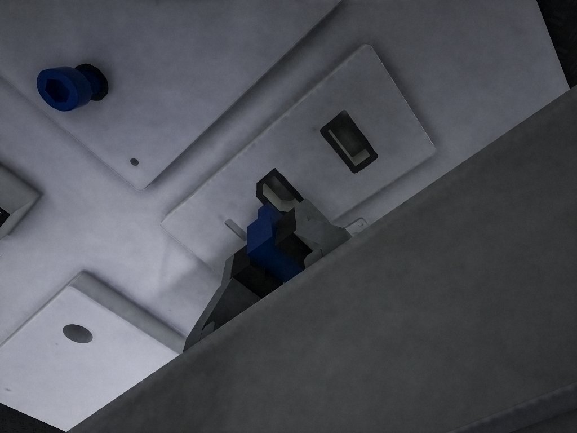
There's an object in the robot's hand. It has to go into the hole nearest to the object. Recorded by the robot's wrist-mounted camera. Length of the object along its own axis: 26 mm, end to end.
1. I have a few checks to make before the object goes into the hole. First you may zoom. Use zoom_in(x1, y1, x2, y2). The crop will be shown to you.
zoom_in(200, 130, 350, 280)
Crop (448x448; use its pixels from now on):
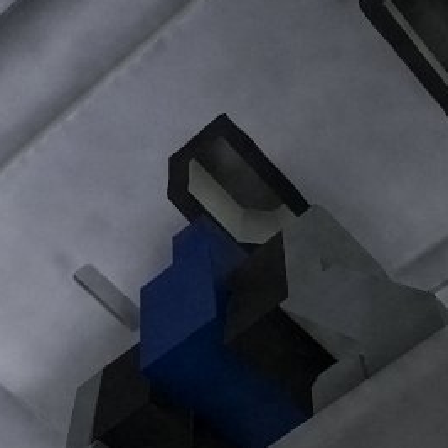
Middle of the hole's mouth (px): (238, 200)
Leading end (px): (221, 264)
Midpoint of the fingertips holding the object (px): (235, 322)
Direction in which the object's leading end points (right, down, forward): [-0.11, -0.58, 0.81]
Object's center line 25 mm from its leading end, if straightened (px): (206, 374)
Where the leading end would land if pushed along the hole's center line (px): (226, 235)
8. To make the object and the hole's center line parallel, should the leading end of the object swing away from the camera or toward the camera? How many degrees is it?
Away, 3°
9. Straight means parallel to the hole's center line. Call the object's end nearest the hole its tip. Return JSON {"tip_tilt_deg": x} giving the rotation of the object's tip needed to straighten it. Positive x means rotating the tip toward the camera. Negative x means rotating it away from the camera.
{"tip_tilt_deg": -3}
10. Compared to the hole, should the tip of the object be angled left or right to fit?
Right.
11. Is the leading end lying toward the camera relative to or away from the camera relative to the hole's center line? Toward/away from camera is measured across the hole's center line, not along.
Away
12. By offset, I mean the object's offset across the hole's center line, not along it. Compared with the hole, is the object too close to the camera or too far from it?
Too far
